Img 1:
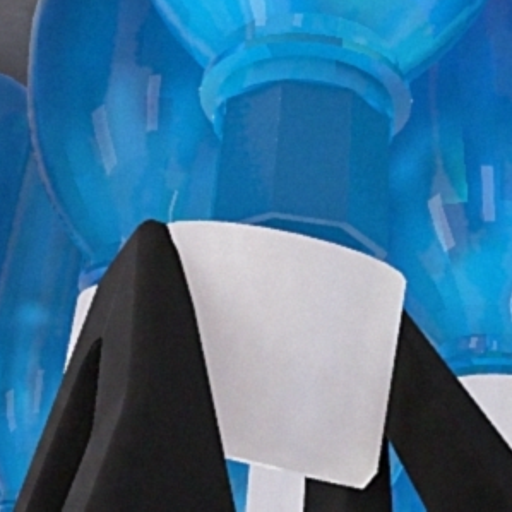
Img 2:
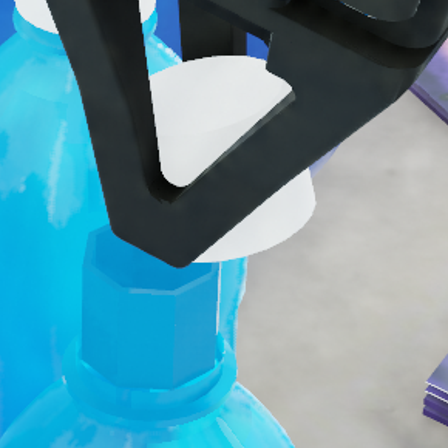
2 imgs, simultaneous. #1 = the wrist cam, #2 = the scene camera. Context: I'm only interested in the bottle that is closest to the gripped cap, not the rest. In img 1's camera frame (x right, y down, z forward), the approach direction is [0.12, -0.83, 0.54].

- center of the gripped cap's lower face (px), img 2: (229, 215)
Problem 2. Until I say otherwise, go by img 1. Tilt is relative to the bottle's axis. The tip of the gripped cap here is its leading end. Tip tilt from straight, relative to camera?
13° toward the camera.
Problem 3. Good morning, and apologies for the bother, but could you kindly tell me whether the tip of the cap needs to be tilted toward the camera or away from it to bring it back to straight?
Away
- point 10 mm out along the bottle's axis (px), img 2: (154, 206)
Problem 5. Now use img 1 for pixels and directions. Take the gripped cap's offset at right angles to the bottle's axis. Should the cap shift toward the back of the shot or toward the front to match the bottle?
Toward the back
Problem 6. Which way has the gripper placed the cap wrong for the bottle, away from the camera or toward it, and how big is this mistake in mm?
Toward the camera, 13 mm.
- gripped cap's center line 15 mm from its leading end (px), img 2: (211, 140)
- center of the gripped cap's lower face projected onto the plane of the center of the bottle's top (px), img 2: (227, 246)
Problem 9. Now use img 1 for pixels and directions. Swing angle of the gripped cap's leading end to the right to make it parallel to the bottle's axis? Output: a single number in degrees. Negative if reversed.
-7
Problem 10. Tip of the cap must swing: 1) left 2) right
1
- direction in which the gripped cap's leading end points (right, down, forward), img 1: [0.22, -0.92, 0.32]
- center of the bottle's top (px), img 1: (293, 255)
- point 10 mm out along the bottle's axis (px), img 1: (289, 324)
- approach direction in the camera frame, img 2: [-0.05, 0.83, 0.55]
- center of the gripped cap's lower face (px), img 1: (279, 258)
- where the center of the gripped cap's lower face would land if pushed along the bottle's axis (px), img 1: (283, 210)
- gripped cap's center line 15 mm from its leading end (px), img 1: (256, 381)
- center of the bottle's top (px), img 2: (153, 253)
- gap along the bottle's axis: 7 mm
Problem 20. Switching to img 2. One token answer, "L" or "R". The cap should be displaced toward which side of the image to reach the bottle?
L
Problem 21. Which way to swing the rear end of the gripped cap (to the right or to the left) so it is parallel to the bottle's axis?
right
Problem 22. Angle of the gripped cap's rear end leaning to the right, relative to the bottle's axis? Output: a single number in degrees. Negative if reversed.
-14
